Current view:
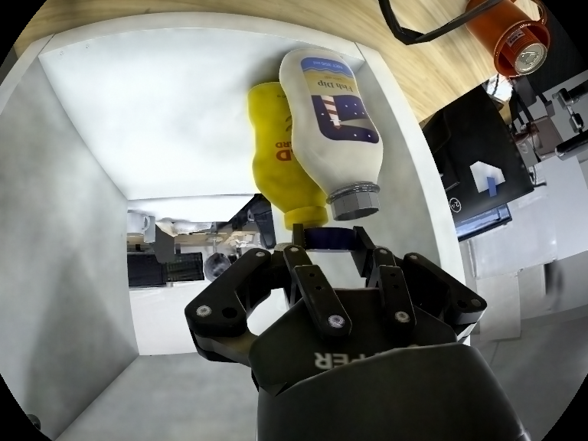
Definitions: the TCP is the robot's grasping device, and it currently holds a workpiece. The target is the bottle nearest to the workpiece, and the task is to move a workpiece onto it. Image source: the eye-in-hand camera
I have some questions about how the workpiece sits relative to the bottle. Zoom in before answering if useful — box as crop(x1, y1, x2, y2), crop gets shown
crop(240, 120, 420, 300)
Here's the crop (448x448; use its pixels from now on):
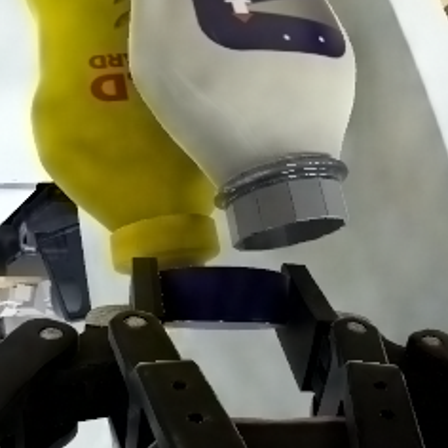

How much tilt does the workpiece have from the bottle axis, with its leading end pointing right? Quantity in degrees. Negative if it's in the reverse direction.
12

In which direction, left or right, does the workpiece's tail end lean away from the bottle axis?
Left

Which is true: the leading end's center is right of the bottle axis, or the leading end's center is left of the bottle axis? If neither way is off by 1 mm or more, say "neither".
Left

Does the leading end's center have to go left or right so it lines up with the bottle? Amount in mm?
22.7 mm right

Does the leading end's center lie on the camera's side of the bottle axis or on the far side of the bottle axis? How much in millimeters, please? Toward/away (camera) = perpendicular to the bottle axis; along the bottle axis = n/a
Can't tell exactly from this view: somewhere between 2.0 mm to the camera's side and 9.0 mm to the far side. A closer look or another angle would help.

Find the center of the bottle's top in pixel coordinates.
x=291, y=235

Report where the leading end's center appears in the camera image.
x=220, y=277

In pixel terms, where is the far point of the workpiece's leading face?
x=226, y=286

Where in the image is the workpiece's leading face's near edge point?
x=212, y=265

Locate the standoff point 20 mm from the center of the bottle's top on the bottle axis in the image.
x=306, y=304

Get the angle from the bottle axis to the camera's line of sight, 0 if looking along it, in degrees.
78

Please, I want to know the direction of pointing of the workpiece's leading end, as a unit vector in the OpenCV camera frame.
[0.04, -0.98, 0.19]

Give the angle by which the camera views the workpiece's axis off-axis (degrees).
81

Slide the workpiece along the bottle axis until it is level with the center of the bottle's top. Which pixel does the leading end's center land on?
x=216, y=255
